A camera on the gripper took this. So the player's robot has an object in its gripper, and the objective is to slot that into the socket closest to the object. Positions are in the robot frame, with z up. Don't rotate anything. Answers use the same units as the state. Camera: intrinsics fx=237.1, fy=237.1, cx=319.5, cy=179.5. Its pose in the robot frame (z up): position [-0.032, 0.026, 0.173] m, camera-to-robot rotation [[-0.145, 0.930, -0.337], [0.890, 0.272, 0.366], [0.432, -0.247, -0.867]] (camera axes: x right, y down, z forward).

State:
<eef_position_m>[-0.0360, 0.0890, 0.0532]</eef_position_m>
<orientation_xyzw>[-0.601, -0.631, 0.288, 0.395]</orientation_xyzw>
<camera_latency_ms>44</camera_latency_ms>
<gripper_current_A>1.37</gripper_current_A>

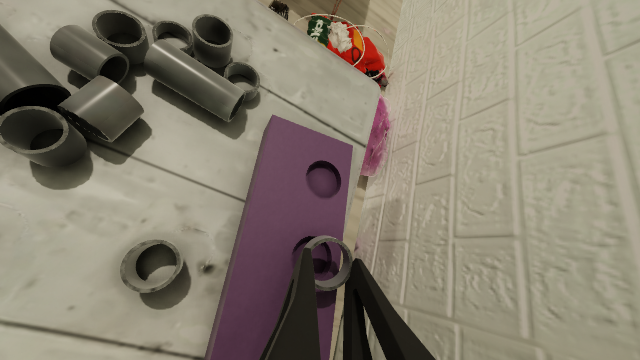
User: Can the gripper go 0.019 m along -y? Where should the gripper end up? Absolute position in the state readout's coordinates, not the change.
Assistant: [-0.0360, 0.0700, 0.0532]
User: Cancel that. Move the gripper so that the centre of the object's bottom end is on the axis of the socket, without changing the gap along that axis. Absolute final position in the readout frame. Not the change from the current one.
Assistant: [-0.0360, 0.0889, 0.0532]
